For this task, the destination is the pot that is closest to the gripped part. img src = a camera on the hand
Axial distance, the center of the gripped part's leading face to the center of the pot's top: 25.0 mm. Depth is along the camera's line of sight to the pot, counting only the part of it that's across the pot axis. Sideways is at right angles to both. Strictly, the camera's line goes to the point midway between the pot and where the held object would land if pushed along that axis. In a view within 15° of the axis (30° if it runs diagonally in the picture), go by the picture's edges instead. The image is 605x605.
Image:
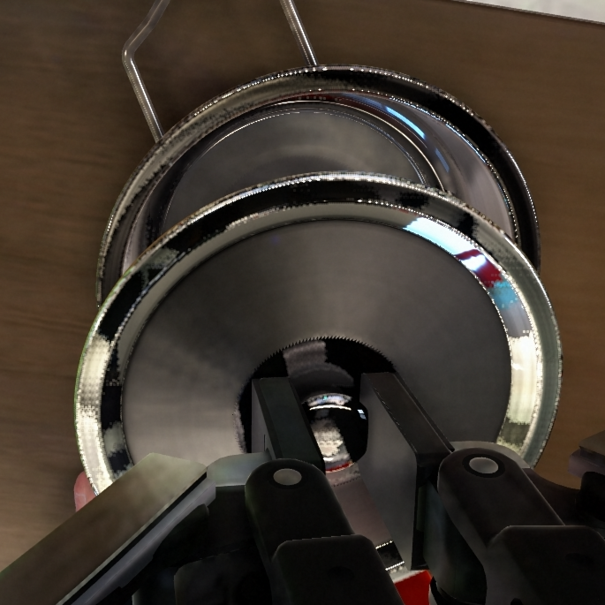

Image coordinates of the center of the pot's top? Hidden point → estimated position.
(319, 296)
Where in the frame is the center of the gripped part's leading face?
(317, 405)
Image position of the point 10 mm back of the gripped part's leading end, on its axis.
(327, 431)
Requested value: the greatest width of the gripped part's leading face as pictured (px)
418 px
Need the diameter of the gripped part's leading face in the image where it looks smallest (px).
353 px
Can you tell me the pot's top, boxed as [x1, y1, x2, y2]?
[97, 64, 540, 479]
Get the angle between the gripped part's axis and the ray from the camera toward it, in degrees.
32°
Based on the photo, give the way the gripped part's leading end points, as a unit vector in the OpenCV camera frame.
[-0.06, -0.43, 0.90]
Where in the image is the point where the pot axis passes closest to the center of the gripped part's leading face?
(343, 346)
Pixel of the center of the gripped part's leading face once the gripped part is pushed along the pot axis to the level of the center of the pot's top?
(297, 350)
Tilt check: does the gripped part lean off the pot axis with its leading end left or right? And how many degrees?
left, 1°
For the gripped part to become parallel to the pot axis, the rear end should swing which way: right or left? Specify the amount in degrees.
left, 1°
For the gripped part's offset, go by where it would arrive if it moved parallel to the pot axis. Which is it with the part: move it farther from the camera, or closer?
Move it closer to the camera, 10.7 mm.
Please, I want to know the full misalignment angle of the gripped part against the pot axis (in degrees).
1°
